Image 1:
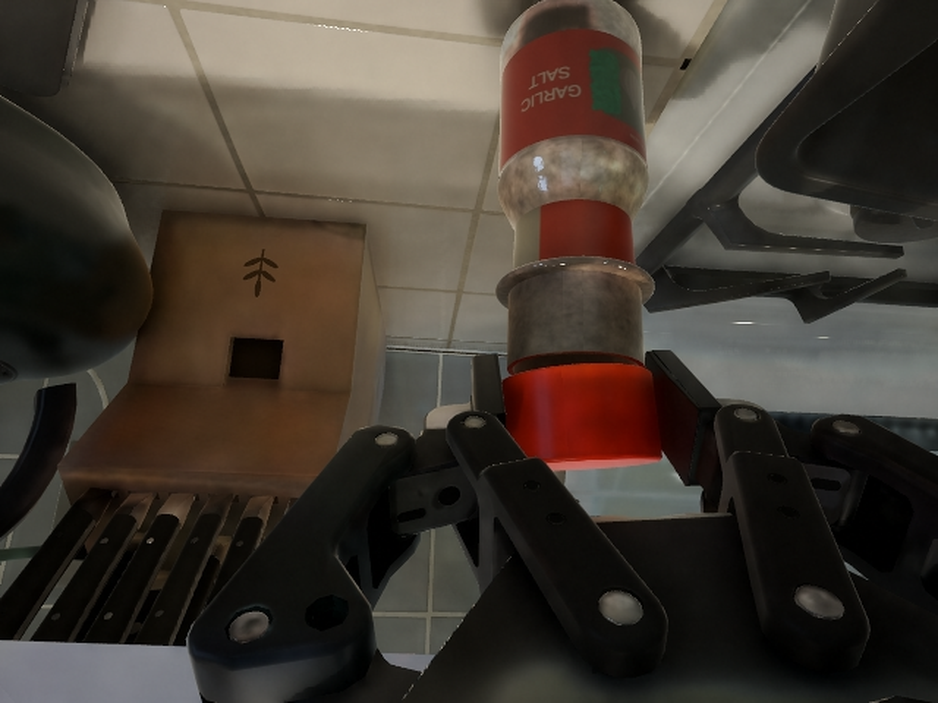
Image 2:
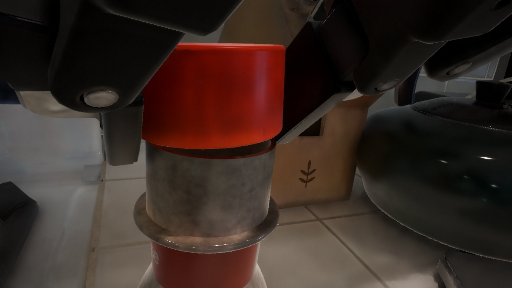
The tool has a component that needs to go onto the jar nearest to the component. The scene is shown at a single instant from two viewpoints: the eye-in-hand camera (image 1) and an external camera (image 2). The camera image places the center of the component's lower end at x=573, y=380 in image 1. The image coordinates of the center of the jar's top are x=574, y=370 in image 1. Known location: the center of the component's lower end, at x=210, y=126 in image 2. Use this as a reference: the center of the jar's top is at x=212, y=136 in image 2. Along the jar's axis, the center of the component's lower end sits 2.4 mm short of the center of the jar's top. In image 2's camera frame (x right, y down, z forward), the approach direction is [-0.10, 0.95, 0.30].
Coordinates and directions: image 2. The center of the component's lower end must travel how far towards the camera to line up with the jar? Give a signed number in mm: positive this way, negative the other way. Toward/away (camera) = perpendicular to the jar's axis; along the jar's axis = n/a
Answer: 2.2
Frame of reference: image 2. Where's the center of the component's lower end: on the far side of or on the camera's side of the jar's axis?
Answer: far side
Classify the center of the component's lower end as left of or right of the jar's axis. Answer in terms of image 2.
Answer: left
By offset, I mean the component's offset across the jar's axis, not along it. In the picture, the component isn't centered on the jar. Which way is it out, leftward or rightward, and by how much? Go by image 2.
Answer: Leftward, 0.8 mm
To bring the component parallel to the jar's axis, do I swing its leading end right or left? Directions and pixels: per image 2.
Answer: left
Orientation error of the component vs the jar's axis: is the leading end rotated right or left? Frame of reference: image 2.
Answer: right
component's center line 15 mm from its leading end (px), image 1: x=577, y=434
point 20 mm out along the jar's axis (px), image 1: x=575, y=442
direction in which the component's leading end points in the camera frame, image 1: [-0.04, -0.97, 0.26]
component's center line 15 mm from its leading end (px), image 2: x=209, y=75
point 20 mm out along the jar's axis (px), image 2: x=216, y=67
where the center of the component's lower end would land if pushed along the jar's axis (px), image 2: x=210, y=134
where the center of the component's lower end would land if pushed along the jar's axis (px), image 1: x=572, y=372
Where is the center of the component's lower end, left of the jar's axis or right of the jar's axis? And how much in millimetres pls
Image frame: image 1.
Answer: 0.5 mm left
